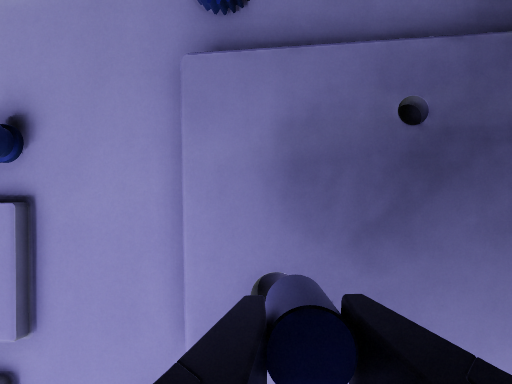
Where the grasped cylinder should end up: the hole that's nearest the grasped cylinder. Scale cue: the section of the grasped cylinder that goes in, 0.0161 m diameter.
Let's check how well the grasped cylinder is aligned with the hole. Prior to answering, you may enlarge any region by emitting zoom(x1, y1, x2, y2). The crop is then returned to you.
zoom(200, 184, 400, 384)
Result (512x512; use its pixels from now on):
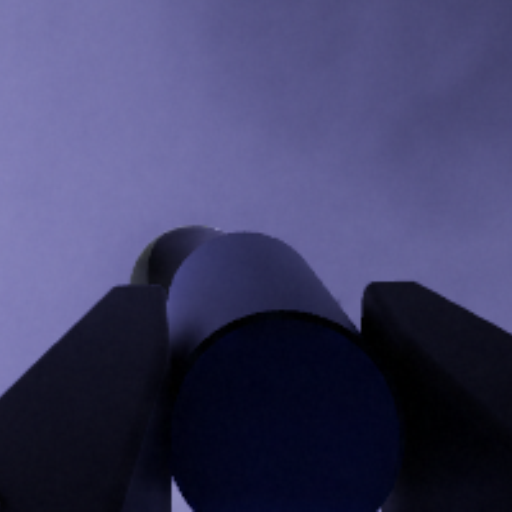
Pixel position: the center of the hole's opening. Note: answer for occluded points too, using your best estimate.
(196, 293)
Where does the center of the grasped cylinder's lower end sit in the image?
(244, 309)
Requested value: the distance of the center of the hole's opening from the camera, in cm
17.1 cm
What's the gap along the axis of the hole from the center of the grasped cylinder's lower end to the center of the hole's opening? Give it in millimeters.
Can't tell exactly from nearly end-on: roughly 18 to 36 mm. A side view would help.
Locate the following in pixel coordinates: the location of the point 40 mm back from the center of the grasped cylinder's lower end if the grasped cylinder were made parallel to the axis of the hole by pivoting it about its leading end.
(198, 413)
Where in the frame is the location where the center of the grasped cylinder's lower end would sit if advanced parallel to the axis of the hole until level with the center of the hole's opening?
(264, 265)
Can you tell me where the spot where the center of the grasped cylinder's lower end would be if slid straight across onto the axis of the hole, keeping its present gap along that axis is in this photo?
(162, 343)
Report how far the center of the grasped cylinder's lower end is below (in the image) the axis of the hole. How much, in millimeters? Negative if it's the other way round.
-3.8
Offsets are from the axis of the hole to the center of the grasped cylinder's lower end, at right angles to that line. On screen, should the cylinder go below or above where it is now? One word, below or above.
below
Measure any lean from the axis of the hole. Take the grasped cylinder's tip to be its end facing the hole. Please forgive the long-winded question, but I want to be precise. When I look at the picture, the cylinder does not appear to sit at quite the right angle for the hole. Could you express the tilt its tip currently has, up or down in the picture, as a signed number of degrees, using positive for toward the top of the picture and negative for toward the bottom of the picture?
-2°
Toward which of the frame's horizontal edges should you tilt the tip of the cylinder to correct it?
Toward the top edge
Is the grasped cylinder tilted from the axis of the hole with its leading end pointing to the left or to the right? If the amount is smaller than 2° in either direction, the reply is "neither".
left
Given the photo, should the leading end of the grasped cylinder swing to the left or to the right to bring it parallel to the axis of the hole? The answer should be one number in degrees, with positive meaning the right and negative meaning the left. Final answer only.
8
